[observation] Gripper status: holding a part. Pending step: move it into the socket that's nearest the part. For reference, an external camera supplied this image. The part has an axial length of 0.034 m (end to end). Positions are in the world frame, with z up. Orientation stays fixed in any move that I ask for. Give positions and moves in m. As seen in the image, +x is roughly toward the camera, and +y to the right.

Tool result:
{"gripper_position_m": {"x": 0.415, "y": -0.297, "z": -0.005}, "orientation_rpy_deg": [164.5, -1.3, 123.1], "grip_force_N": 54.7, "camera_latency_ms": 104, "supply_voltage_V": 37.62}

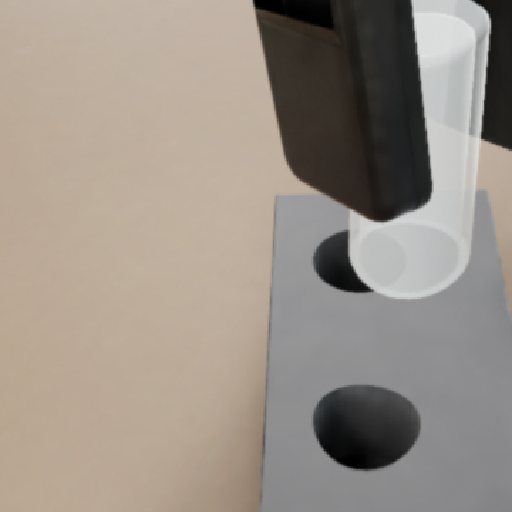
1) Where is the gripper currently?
{"x": 0.415, "y": -0.297, "z": -0.005}
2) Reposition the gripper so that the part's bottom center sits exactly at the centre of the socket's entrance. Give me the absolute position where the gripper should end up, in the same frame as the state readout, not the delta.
{"x": 0.413, "y": -0.302, "z": -0.044}
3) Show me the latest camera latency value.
104 ms
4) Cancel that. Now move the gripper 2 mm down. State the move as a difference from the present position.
{"x": 0.000, "y": 0.000, "z": -0.002}
